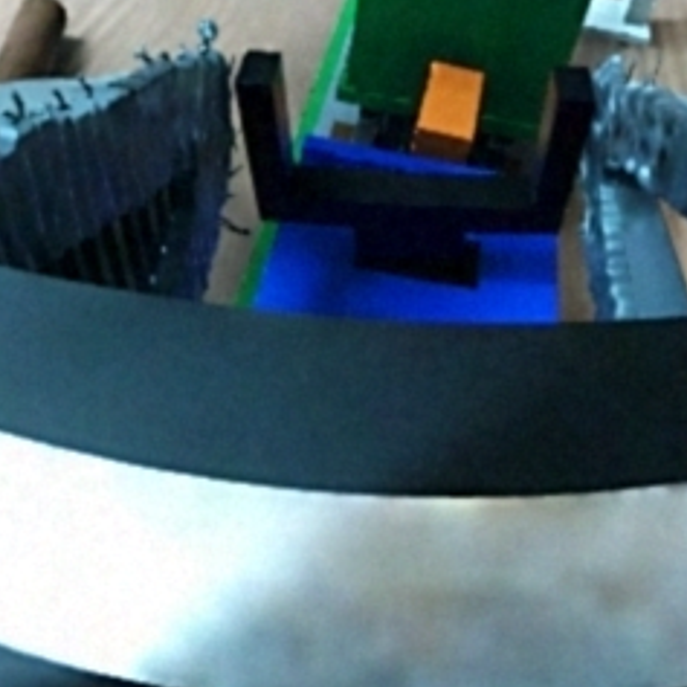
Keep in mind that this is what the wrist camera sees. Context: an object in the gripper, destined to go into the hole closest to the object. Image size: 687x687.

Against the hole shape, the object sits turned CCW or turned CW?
CCW

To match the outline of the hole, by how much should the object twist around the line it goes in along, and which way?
Clockwise, 5.3°.

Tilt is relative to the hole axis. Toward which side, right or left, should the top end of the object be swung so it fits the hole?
right

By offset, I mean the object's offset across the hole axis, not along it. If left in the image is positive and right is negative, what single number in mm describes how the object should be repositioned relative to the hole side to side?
-2.5 mm

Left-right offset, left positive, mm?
2.5 mm
